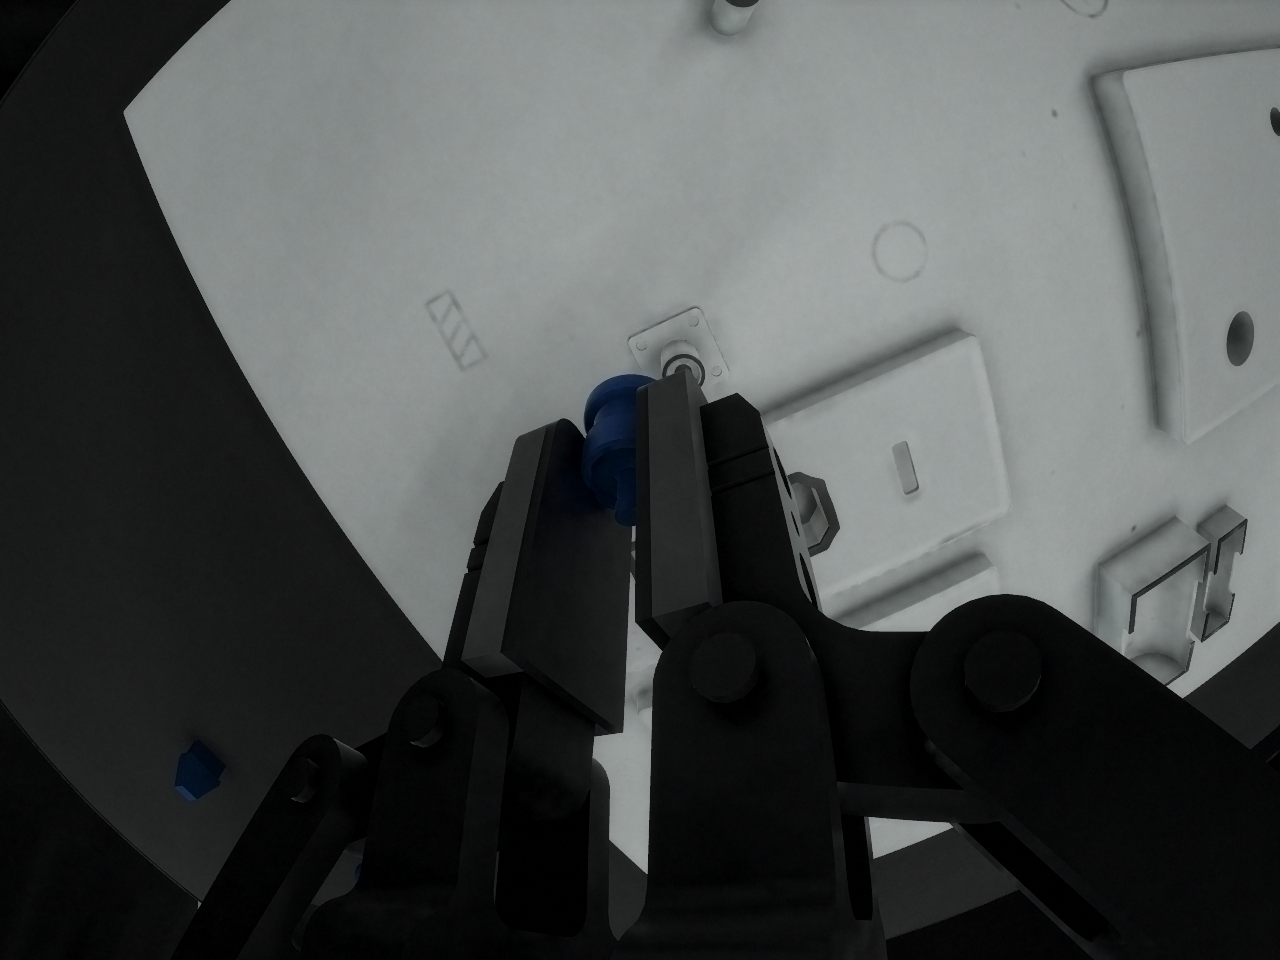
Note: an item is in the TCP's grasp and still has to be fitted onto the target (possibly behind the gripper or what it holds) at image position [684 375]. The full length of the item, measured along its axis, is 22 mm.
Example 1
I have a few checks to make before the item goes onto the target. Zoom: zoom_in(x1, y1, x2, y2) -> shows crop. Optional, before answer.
zoom_in(460, 290, 750, 580)
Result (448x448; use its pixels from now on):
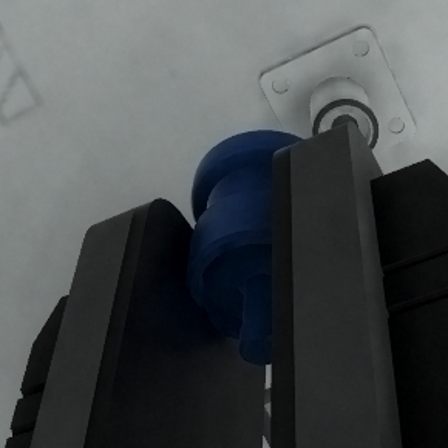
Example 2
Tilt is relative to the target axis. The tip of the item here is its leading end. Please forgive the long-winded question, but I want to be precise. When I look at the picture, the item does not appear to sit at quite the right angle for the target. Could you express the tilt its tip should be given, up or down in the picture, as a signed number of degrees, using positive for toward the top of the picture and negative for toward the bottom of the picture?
-18°
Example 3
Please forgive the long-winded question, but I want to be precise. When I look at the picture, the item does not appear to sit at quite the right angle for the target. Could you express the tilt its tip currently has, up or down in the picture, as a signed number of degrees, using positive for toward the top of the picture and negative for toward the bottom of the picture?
+18°
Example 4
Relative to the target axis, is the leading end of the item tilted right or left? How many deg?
1° right
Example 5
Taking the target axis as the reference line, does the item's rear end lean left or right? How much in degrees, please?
1° left
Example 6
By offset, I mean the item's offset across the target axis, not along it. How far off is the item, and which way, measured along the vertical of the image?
0.8 mm toward the top
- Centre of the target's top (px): (346, 132)
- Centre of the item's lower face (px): (266, 188)
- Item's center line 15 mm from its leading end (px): (261, 291)
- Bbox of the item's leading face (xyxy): [193, 127, 340, 245]
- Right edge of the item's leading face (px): (340, 189)
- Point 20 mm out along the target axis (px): (358, 179)
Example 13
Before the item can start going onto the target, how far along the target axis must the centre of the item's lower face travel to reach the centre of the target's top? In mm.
Hard to tell from nearly end-on: about 21 to 33 mm. A look from the side would help.
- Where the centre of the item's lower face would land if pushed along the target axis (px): (270, 125)
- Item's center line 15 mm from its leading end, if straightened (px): (263, 244)
